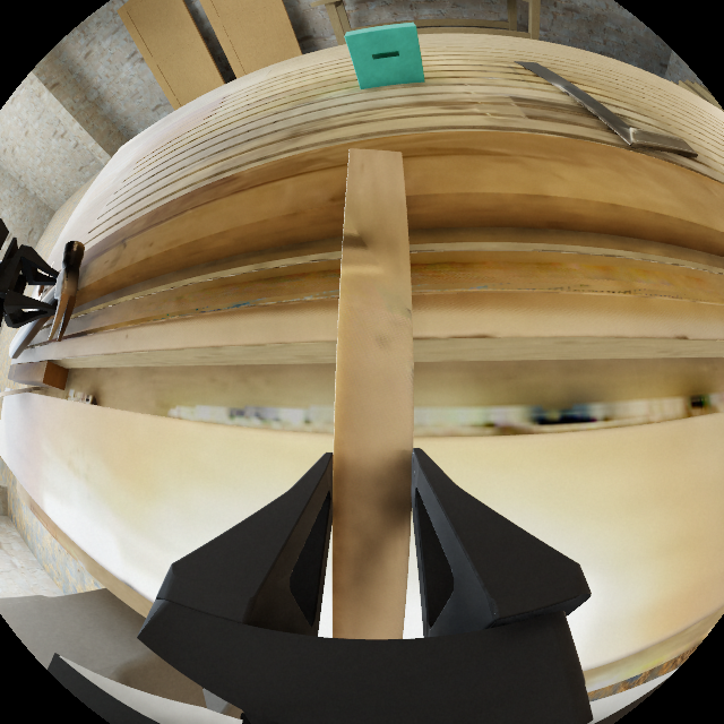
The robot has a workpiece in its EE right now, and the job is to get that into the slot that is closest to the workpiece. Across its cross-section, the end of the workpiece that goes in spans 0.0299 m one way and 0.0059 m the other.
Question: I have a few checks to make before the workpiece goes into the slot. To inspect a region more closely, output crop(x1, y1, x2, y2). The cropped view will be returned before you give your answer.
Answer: crop(210, 30, 550, 370)
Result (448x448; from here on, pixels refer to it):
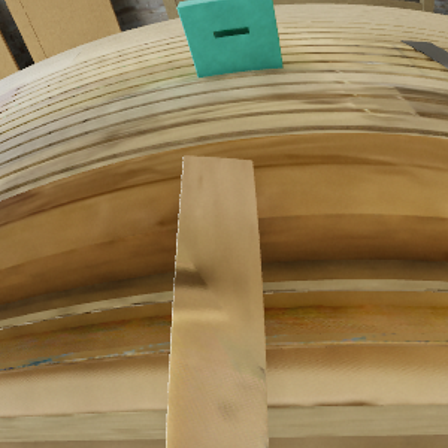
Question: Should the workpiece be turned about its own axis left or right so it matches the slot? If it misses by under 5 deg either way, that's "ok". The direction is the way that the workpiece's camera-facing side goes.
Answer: Left
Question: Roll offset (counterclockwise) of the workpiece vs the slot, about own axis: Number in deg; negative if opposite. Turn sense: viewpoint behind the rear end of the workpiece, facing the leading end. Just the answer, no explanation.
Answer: -15
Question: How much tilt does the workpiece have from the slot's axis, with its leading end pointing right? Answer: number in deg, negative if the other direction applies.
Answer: -1
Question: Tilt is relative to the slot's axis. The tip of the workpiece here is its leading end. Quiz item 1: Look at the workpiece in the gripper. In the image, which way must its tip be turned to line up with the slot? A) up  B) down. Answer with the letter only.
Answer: B
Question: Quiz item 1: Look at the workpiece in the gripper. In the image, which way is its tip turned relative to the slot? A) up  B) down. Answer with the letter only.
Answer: A
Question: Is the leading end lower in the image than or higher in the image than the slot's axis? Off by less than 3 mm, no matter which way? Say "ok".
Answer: ok
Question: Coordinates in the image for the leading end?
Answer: [217, 161]
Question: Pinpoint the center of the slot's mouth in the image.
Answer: [231, 32]
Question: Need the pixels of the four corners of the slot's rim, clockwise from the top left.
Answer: [213, 31], [248, 26], [249, 33], [214, 38]
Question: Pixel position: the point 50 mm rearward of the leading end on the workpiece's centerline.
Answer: [218, 242]
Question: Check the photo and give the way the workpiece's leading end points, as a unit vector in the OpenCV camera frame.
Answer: [0.02, -0.98, 0.22]
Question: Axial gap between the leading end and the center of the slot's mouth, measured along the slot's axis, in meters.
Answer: Can't tell exactly from nearly end-on: about 0.2140 to 0.2570 m. A look from the side would settle it.
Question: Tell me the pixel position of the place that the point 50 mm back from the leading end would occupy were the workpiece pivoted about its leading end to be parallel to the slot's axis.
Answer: [217, 234]
